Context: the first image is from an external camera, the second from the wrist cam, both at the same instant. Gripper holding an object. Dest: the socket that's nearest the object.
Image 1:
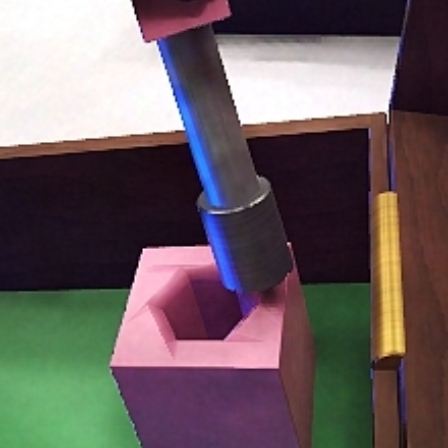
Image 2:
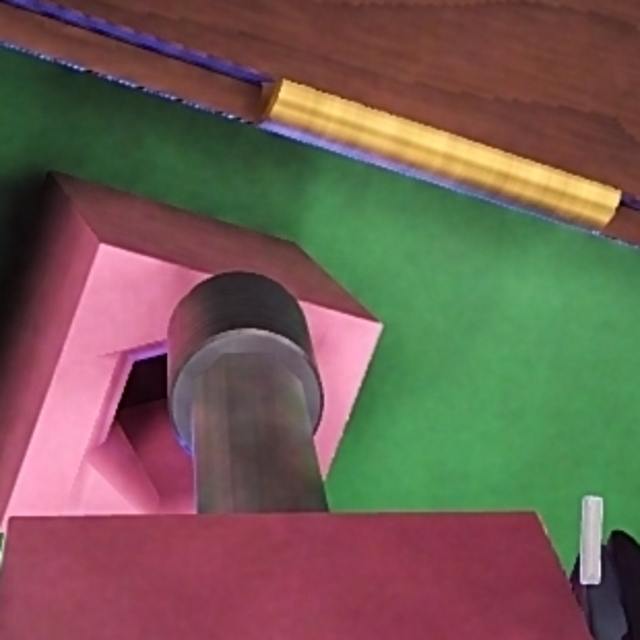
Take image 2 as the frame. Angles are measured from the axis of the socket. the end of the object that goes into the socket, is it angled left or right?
right
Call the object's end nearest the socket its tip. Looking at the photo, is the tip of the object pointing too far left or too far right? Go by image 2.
It's pointing too far right.
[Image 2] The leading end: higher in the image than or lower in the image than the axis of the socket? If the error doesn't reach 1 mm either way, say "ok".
higher
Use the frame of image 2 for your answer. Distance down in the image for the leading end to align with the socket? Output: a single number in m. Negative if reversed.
0.009
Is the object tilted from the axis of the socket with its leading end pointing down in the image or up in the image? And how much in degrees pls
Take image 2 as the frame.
up, 1.0 degrees
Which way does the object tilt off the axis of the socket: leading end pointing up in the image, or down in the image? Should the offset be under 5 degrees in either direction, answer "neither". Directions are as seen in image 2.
neither
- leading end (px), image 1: [257, 272]
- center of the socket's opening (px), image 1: [202, 301]
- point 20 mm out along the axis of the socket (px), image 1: [172, 204]
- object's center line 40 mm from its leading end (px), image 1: [183, 32]
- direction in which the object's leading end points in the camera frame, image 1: [0.31, 0.92, 0.25]
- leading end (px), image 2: [237, 337]
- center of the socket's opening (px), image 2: [193, 428]
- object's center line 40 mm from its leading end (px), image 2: [268, 570]
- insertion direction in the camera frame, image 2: [-0.26, -0.23, 0.94]
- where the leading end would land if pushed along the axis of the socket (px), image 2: [222, 318]
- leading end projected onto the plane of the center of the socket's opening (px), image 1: [263, 295]
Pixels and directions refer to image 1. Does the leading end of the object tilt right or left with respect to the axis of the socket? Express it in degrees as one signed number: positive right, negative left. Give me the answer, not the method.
1.4
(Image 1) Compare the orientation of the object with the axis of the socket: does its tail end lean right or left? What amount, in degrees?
left, 1.4 degrees
